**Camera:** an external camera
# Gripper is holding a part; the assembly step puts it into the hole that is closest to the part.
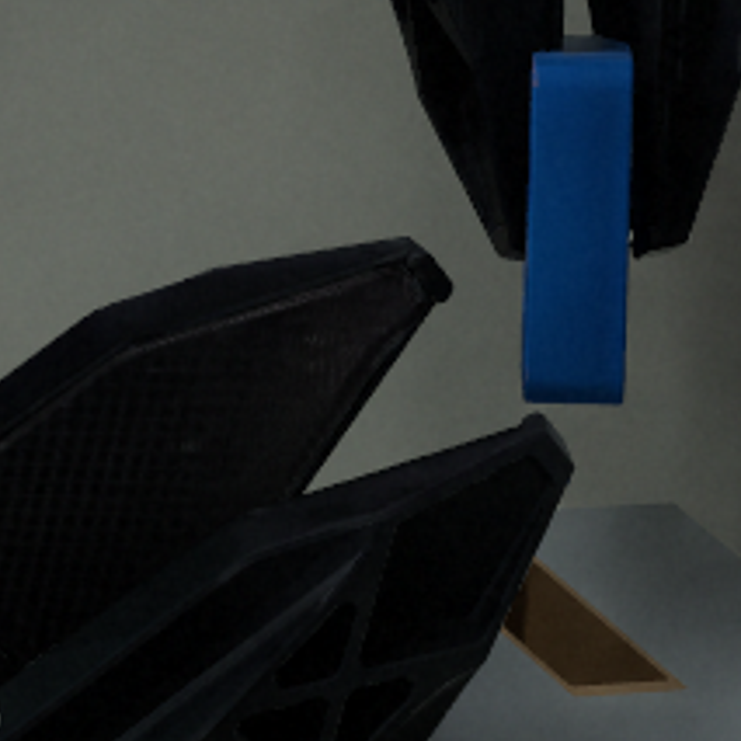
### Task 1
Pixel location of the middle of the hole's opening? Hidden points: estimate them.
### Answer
(550, 622)
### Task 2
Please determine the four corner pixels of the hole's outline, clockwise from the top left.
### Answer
(434, 566), (531, 559), (670, 680), (570, 687)
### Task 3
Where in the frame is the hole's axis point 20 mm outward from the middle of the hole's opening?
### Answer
(569, 421)
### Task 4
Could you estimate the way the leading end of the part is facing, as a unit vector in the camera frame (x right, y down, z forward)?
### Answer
[-0.03, 0.99, 0.11]
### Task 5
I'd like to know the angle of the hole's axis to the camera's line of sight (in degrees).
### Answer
70 degrees
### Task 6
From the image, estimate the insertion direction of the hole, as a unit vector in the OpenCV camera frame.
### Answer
[-0.08, 0.95, 0.31]
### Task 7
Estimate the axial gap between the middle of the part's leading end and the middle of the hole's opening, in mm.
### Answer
22.5 mm
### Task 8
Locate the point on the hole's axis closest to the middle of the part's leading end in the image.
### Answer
(571, 395)
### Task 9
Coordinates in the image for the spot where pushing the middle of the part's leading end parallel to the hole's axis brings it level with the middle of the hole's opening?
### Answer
(550, 614)
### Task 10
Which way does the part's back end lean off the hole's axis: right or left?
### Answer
left
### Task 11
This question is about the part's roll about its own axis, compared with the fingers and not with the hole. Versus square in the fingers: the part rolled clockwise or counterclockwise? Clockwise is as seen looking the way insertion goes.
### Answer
clockwise
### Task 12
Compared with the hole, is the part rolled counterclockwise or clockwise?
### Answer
clockwise
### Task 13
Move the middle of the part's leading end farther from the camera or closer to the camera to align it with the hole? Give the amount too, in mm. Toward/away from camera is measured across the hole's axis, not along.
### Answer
closer, 2.3 mm
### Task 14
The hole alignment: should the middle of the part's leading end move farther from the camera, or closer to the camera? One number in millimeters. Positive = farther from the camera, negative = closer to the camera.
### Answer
-2.3
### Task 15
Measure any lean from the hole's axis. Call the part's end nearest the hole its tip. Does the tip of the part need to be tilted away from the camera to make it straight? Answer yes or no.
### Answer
yes
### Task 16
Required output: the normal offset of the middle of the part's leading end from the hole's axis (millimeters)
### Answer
2.3 mm
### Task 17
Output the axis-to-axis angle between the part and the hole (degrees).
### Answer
12 degrees
